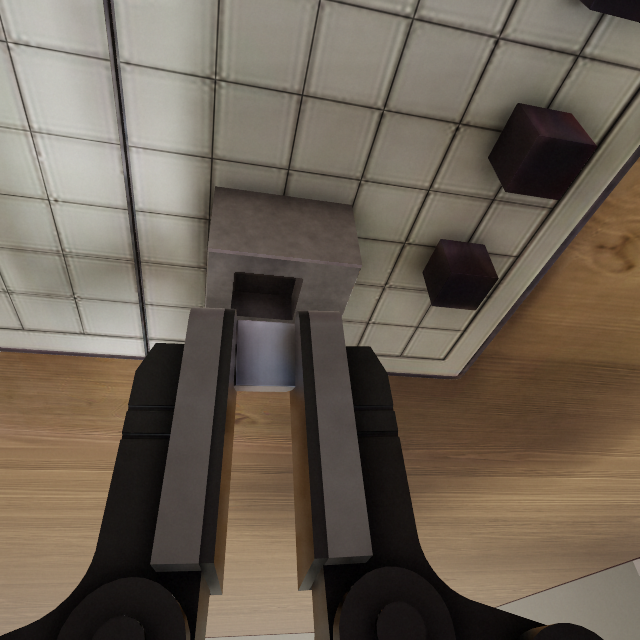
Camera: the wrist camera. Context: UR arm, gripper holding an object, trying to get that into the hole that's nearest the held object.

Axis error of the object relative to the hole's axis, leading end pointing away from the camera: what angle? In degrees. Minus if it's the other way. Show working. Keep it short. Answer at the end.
If it were straight, the object would be seen about 52° from end-on
It's seen about 78° from end-on
Its tail end leans 78 - 52 = 26° away from the camera, so its leading end points towards the camera
=> -26

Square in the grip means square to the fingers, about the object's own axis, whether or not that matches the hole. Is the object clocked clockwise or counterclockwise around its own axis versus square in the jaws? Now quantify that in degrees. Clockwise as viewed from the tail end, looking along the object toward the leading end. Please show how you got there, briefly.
Across its leading end, its midline runs from (232, 326) to (294, 330)
Square in the fingers, that would run from (231, 327) to (295, 328)
So it's rolled about 11° clockwise
=> clockwise, 11°

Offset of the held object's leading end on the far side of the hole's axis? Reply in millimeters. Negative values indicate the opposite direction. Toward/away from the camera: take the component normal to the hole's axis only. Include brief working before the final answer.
Leading end at (263, 328), hole at (265, 297)
Gap along the axis ≈ 7.3 mm
Pushed straight in, it lands at (264, 297)
Its miss has a component of 0.1 px towards the camera
Scale that way ≈ 3.59 px/mm
Offset = 0.1 / 3.59 = 0.0 mm
=> 0.0

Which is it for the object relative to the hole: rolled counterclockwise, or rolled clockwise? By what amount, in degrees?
clockwise, 6°

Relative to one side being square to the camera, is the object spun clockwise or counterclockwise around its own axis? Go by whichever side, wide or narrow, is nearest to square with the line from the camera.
clockwise

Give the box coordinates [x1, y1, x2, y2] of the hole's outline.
[229, 271, 303, 320]

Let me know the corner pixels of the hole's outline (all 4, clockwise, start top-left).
(234, 271), (303, 278), (292, 320), (229, 315)

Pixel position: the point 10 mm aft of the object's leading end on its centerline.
(263, 385)

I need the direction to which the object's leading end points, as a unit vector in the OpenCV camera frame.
[-0.01, -0.97, 0.23]
